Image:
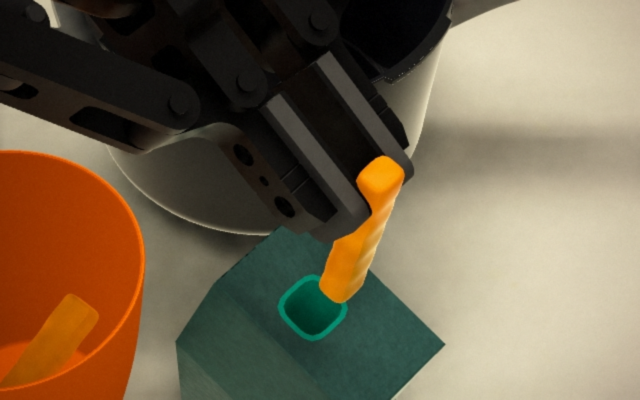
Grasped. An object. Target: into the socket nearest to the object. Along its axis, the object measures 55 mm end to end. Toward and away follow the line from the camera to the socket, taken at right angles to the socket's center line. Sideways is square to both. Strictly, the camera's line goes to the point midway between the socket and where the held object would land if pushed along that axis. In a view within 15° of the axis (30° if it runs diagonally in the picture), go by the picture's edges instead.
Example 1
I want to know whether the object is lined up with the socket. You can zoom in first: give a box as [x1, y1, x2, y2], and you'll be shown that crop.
[240, 180, 460, 400]
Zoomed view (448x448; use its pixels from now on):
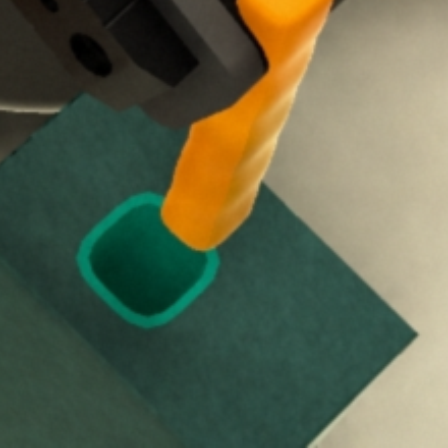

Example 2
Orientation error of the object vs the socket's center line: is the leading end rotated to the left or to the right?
Right

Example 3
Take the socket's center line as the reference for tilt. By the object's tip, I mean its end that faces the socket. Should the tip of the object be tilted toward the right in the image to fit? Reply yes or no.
no

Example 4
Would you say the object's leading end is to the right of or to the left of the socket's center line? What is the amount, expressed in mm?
Right, 2 mm

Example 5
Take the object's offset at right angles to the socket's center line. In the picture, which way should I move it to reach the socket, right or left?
left

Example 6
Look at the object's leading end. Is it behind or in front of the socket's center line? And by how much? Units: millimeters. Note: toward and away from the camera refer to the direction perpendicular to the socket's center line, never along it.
In front, 2 mm
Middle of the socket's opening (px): (148,259)
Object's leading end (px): (203,215)
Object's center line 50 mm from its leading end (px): (280,9)
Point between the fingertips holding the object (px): (225,10)
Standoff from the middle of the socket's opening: 20 mm
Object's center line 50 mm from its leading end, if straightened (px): (345,33)
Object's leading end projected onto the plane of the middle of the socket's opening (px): (153,280)
